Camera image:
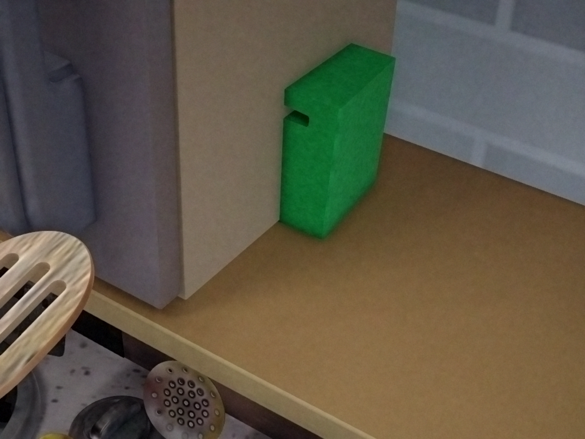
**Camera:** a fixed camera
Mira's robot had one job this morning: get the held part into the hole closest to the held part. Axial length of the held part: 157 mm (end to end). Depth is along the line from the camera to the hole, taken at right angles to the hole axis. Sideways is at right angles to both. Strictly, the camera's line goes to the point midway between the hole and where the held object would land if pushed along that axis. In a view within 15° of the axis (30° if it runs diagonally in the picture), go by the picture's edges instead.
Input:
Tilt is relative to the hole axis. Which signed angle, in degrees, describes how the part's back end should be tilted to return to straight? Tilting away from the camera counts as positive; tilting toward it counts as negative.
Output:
-9°
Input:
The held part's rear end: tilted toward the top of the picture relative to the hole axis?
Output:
No
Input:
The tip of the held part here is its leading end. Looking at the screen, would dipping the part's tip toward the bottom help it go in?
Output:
Yes
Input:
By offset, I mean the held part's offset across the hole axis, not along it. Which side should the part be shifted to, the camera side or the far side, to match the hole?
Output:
The camera side, 4.3 mm.
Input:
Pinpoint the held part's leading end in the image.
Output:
(74, 238)
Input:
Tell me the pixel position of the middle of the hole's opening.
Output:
(260, 102)
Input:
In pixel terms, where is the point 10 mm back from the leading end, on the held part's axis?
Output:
(46, 266)
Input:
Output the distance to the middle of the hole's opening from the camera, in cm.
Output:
27.9 cm
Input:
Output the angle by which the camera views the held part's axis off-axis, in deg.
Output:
65
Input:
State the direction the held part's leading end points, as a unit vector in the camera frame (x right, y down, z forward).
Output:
[0.52, -0.64, 0.57]
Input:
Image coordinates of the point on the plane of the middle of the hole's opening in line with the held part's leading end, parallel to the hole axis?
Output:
(246, 102)
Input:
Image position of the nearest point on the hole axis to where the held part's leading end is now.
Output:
(89, 240)
